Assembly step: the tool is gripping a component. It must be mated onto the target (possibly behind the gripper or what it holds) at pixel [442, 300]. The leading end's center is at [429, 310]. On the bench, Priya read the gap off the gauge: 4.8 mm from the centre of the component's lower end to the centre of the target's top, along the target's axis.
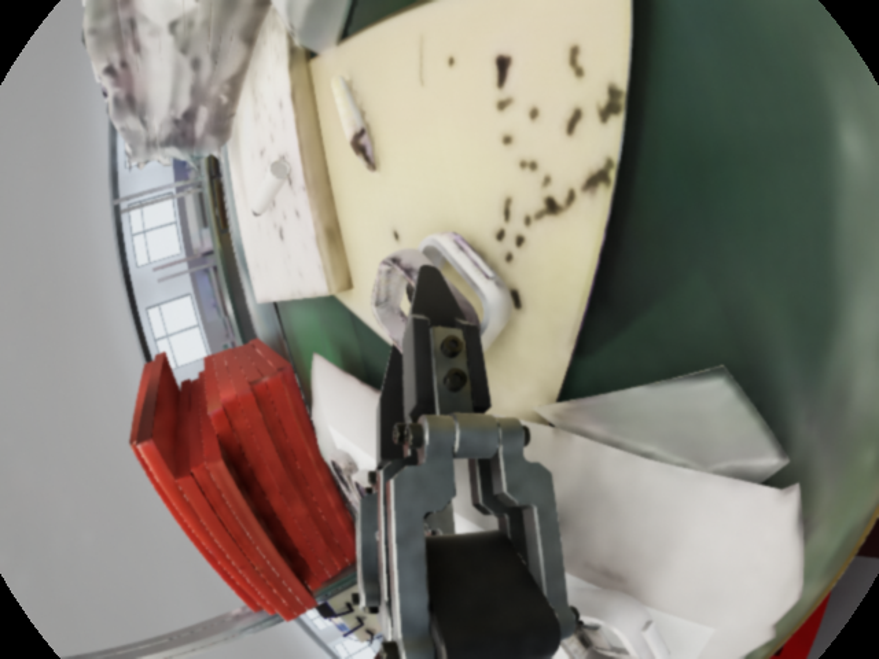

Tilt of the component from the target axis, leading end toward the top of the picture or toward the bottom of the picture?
Up
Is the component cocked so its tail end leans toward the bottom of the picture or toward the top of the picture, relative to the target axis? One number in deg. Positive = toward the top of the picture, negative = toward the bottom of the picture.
-7
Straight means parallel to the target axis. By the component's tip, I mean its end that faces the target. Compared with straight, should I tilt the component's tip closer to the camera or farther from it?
Closer to the camera.
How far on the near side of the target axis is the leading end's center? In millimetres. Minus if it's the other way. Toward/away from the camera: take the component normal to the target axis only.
-4
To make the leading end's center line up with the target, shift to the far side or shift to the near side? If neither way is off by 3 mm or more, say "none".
Near side
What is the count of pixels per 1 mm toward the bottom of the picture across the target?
2.4
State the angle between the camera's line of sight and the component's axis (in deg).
55°
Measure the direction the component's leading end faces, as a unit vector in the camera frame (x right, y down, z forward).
[0.71, -0.41, 0.58]
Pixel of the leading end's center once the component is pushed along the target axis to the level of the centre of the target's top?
[438, 307]
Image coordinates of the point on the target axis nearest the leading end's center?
[433, 303]
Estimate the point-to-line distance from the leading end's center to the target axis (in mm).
5 mm
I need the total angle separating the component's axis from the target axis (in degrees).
7°
